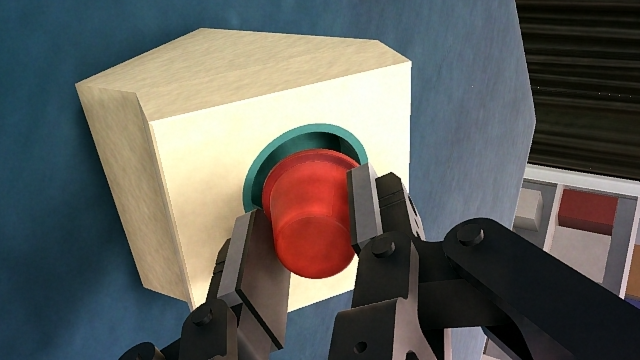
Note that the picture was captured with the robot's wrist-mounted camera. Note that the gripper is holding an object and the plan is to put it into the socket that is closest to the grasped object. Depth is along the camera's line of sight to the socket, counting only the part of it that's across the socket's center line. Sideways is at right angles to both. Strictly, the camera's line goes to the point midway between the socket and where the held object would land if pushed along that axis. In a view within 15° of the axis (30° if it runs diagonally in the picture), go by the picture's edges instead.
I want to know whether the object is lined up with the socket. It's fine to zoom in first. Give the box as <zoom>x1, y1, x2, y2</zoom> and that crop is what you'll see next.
<zoom>200, 80, 450, 330</zoom>
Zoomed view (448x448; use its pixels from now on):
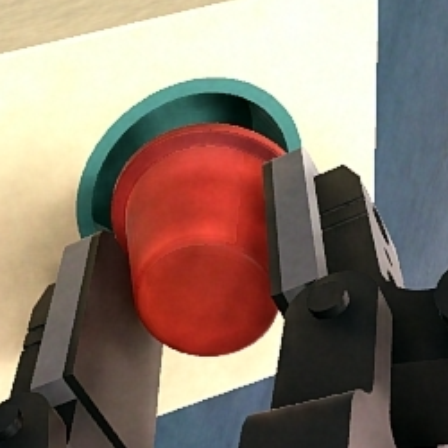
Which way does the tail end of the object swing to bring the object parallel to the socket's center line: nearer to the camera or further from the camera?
Further
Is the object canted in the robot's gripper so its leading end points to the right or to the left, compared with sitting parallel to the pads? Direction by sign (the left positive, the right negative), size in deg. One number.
0
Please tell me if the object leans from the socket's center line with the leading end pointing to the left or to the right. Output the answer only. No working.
Right
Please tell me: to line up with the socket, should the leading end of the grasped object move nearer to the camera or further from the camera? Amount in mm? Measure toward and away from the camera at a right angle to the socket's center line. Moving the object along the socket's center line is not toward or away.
0.6 mm further
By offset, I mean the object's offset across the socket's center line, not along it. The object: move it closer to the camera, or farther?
Farther
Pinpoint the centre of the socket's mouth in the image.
[194, 190]
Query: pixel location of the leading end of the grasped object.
[211, 210]
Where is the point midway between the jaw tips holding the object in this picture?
[210, 263]
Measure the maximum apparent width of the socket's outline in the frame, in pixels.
214
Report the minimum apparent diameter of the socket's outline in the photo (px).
168
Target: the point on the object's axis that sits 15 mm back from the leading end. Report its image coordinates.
[208, 260]
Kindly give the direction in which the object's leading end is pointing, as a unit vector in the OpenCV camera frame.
[0.02, -0.50, 0.87]
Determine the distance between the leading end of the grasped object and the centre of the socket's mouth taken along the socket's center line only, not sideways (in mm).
8.2
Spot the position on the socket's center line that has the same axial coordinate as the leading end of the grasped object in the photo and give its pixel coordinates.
[212, 213]
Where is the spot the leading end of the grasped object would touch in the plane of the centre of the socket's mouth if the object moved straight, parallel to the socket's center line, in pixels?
[192, 187]
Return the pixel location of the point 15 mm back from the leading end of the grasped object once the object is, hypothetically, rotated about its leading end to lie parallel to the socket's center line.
[248, 257]
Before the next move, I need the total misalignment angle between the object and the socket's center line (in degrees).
25
